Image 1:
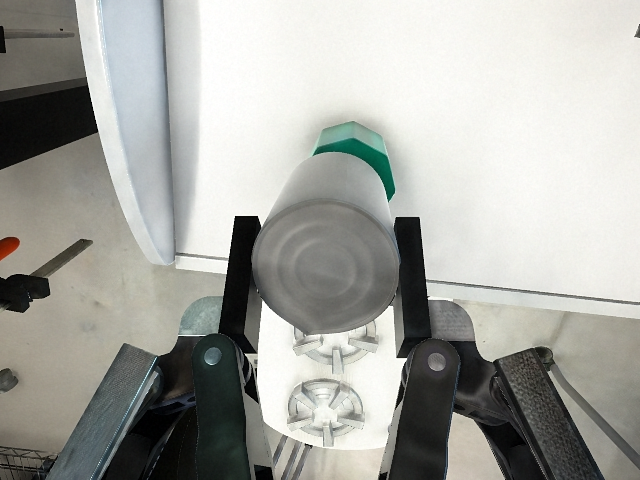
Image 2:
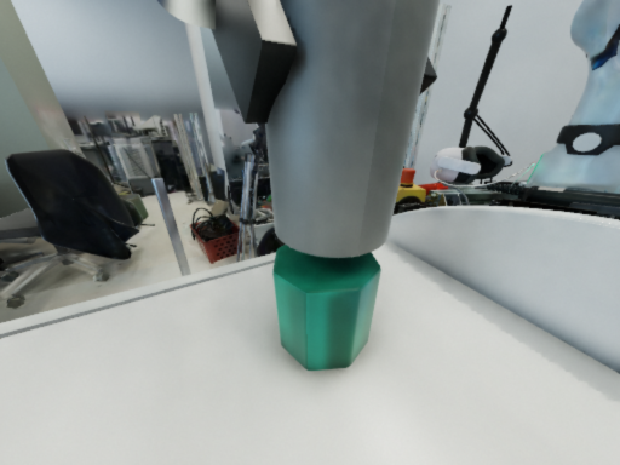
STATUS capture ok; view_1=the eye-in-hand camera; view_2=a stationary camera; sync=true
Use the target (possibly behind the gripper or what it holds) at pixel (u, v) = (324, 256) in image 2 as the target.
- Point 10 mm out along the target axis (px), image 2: (325, 232)
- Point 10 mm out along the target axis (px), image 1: (347, 194)
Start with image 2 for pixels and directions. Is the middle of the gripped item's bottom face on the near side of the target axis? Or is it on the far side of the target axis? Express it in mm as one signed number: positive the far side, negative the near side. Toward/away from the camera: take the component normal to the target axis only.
7
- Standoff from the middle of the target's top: 9 mm
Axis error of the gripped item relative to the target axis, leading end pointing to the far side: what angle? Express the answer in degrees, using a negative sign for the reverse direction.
1
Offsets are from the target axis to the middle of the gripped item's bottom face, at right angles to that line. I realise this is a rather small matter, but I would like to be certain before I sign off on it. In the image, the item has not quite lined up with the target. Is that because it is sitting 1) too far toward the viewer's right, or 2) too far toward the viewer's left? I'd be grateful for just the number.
1
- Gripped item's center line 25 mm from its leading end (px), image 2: (334, 161)
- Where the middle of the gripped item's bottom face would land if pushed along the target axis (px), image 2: (329, 247)
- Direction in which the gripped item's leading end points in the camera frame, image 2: [-0.01, 0.88, 0.47]
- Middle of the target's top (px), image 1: (347, 186)
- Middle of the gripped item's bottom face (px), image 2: (330, 227)
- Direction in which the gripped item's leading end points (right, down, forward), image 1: [0.07, -0.39, 0.92]
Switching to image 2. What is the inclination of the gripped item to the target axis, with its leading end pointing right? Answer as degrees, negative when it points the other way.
-1
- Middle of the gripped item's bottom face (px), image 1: (334, 203)
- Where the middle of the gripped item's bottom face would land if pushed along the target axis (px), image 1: (334, 196)
